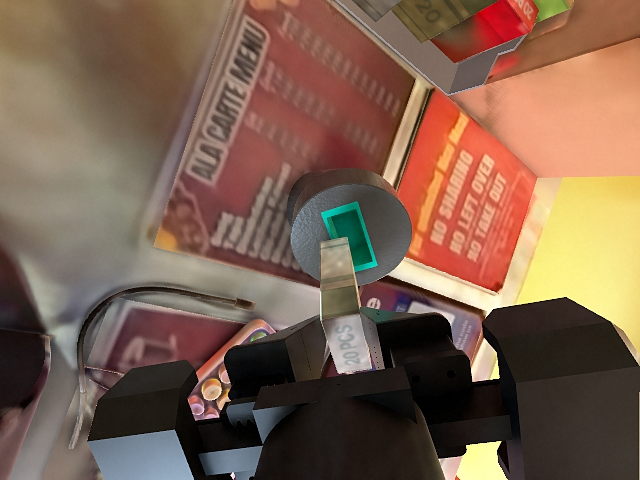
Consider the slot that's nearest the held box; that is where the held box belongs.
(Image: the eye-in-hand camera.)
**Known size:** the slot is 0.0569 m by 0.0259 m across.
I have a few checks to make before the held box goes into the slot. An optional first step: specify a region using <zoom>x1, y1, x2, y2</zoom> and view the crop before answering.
<zoom>240, 180, 440, 380</zoom>
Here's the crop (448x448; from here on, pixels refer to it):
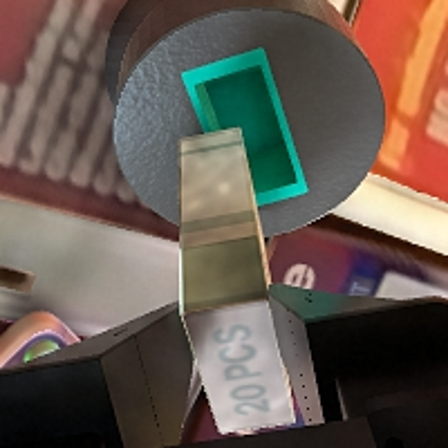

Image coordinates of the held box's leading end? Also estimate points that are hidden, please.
(222, 190)

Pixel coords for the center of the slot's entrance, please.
(248, 136)

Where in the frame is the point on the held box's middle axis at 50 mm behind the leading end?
(232, 282)

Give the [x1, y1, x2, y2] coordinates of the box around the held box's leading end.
[177, 126, 263, 246]

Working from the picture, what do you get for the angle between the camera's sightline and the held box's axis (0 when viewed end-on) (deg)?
38°

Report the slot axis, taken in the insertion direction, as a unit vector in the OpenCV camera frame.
[0.00, -0.53, 0.85]

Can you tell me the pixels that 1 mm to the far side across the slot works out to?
2.2

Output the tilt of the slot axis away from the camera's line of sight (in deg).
33°

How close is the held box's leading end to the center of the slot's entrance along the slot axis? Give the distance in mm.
11 mm

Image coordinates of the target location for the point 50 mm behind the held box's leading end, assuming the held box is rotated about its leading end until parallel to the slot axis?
(231, 282)

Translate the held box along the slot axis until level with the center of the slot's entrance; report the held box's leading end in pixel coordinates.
(221, 173)

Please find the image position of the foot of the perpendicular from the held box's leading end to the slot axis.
(250, 151)

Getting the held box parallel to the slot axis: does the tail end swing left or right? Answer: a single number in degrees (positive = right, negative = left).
0

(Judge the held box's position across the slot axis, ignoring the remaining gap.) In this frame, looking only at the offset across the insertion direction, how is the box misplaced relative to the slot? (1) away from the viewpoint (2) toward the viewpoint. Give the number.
1

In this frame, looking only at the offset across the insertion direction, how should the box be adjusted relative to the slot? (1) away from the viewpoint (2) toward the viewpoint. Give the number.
2

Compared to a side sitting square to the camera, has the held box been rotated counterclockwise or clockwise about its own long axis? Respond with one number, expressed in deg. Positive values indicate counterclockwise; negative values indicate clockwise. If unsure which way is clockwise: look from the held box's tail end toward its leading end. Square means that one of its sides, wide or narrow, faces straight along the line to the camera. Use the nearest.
6

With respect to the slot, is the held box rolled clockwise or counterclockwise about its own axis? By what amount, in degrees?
Clockwise, 7°

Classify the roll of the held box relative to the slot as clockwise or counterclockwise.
Clockwise

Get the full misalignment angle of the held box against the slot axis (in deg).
0°
